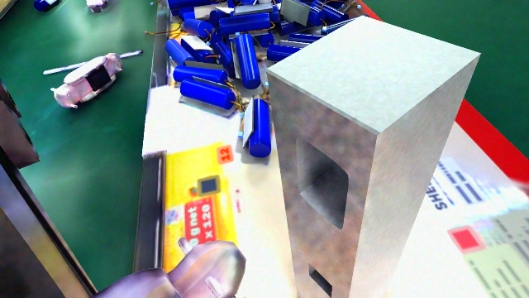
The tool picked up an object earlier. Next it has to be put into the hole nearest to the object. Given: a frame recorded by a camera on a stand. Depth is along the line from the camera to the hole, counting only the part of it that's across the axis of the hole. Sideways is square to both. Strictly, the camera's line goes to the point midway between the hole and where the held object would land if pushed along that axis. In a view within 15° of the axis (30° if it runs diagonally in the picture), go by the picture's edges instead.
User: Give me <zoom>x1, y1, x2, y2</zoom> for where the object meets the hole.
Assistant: <zoom>160, 8, 450, 298</zoom>
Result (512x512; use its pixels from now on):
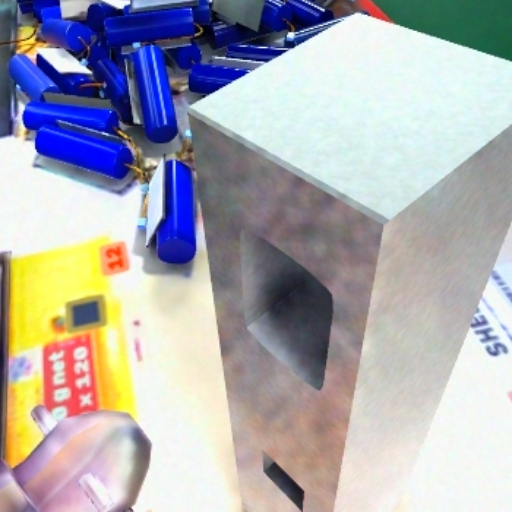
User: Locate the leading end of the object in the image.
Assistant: (140, 428)
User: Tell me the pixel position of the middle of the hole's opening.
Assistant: (282, 313)
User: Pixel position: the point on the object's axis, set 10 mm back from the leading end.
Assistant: (93, 470)
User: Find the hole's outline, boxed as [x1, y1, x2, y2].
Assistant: [236, 219, 335, 398]
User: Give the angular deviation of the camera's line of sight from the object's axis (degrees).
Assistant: 88.4
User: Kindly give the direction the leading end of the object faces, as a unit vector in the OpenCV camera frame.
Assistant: [0.74, -0.61, 0.28]
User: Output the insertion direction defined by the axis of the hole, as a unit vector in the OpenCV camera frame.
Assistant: [0.77, -0.52, 0.37]
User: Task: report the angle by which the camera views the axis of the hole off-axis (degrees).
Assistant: 64.2
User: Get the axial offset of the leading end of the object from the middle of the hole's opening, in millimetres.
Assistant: 31
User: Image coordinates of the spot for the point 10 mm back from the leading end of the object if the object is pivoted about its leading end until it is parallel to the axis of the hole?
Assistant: (91, 467)
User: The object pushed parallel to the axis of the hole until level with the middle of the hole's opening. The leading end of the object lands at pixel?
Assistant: (271, 323)
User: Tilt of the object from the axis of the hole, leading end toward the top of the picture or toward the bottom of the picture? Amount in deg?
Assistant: 3.7 degrees up
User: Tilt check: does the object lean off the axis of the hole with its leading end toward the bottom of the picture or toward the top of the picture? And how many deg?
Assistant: 3.7 degrees up
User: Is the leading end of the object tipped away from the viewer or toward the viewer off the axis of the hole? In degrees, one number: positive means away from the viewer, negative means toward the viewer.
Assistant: -6.5
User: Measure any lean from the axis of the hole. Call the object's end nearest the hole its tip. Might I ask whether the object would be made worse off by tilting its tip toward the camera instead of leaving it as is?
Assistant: Yes
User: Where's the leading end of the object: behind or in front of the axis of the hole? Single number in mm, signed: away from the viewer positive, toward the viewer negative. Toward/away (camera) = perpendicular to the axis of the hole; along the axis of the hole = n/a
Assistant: 6
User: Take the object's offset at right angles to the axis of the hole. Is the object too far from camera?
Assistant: Yes
